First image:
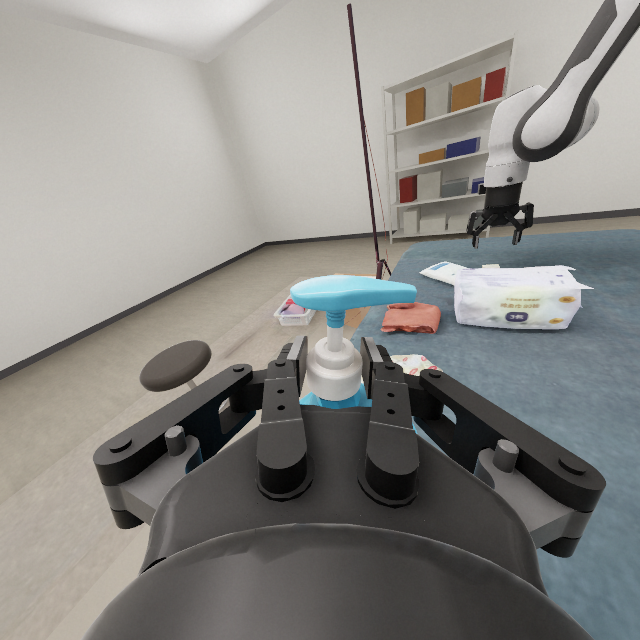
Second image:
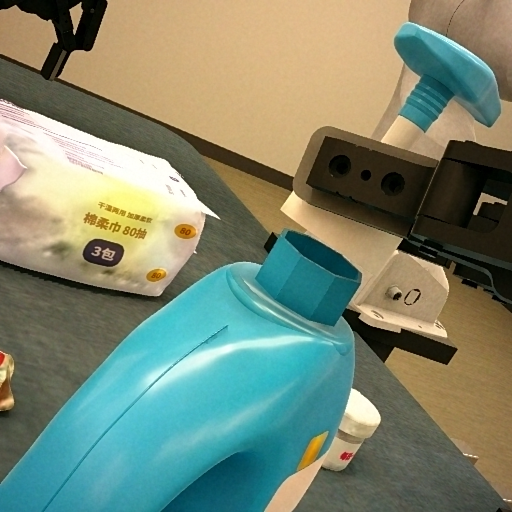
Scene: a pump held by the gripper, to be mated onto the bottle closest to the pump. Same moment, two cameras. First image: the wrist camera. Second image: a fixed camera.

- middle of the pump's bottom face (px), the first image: (333, 379)
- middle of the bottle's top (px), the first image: (335, 384)
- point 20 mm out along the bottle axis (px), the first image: (329, 361)
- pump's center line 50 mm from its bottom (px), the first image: (335, 313)
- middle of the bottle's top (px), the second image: (322, 255)
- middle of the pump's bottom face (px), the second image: (328, 242)
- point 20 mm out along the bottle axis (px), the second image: (356, 199)
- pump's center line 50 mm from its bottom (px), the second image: (425, 104)
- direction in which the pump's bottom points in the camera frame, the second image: [-0.57, 0.82, 0.09]
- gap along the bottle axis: 4.3 mm
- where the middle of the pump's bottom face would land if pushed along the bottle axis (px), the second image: (321, 254)
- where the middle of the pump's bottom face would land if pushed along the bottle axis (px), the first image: (334, 383)
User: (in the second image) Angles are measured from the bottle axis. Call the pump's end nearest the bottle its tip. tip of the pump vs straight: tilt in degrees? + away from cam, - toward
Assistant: -11.0°
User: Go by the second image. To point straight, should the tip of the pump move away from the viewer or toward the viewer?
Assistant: away
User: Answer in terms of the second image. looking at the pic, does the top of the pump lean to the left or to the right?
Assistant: right
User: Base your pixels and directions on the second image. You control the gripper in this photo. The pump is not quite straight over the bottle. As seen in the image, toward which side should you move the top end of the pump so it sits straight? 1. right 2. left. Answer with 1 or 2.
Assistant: 2
